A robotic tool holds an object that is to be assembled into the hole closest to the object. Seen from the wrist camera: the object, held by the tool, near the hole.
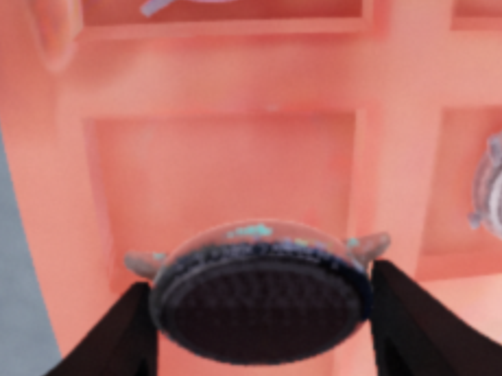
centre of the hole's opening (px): (226, 211)
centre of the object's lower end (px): (260, 274)
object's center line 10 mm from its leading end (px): (261, 315)
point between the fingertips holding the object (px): (260, 296)
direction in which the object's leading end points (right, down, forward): [-0.01, -0.60, 0.80]
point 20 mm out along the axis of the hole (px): (224, 260)
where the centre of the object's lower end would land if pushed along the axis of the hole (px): (256, 188)
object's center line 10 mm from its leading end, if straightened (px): (261, 308)
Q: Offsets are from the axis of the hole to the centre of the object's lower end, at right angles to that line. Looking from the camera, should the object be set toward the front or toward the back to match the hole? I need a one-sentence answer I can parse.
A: It should be set toward the back.
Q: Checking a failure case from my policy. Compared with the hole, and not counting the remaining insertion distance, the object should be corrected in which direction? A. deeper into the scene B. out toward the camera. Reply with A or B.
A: A
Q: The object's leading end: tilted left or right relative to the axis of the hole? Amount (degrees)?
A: 0 deg
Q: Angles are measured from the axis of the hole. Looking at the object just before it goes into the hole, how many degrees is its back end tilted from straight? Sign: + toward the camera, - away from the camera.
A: -14°
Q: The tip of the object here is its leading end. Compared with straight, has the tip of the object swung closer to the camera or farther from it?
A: closer
